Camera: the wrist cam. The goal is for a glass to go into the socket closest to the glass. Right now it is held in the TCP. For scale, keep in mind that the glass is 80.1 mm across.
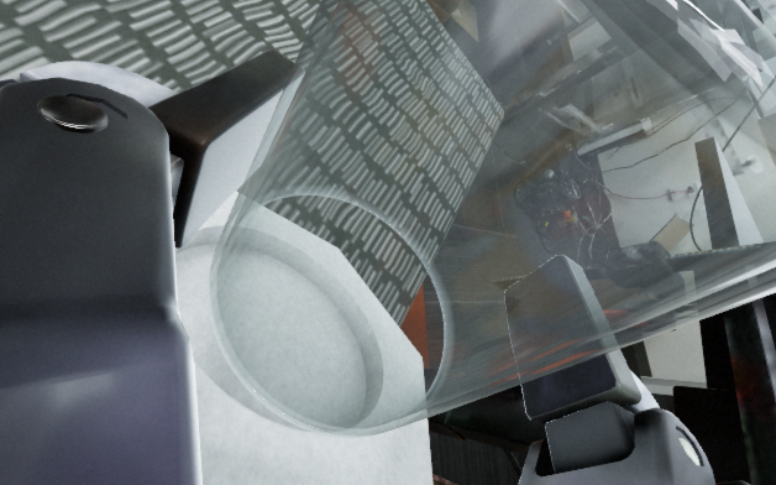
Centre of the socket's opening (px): x=295, y=309
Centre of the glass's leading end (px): x=349, y=291
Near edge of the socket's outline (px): x=215, y=383
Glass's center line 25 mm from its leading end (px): x=392, y=249
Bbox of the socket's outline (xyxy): [164, 225, 383, 432]
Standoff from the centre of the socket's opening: 22 mm
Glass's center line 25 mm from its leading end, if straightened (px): x=403, y=235
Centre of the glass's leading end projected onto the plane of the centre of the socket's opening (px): x=306, y=335
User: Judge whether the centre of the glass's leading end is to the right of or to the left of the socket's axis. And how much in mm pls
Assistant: 9 mm right
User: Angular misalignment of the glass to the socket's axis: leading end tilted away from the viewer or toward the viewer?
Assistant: Away
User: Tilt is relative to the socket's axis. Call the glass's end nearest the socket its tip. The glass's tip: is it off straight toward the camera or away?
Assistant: Away, by 27°.
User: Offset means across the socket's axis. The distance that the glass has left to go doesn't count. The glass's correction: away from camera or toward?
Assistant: Away from the camera.
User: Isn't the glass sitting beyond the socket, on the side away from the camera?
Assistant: No
